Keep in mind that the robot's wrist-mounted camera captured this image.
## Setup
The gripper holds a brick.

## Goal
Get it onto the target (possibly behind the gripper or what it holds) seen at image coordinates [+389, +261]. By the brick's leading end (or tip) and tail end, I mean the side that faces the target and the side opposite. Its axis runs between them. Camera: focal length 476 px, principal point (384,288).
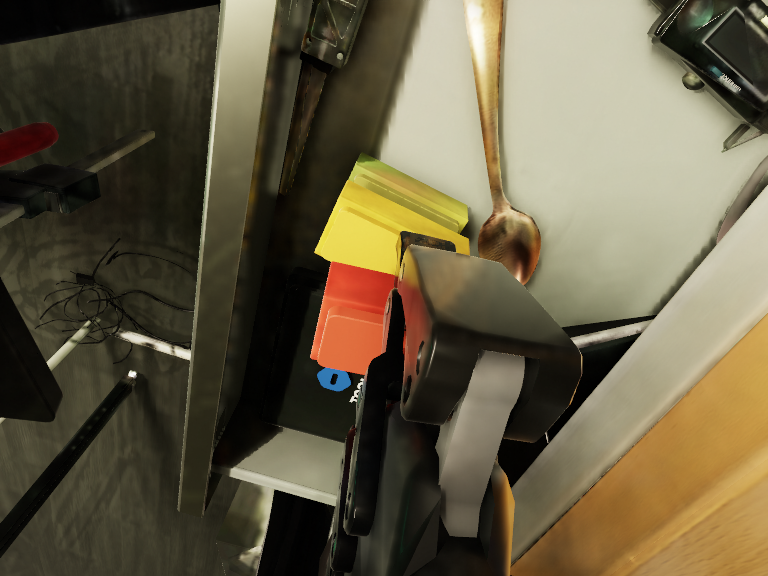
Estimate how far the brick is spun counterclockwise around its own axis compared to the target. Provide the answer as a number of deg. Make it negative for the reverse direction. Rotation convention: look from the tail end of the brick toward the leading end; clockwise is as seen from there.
10.7
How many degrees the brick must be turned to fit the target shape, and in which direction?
10.7° clockwise
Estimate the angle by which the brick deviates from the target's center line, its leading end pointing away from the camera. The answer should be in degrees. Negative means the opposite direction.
-5.9
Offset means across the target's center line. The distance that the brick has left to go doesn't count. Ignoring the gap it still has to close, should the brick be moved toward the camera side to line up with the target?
No
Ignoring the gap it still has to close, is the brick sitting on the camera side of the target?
Yes
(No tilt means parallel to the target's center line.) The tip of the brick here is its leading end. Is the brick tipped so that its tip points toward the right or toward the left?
Its tip points toward the left.
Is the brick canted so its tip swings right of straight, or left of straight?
Left
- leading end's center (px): (406,310)
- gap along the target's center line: 35.2 mm
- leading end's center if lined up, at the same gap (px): (379,309)
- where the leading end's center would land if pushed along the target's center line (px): (413,262)
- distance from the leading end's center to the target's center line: 10.6 mm
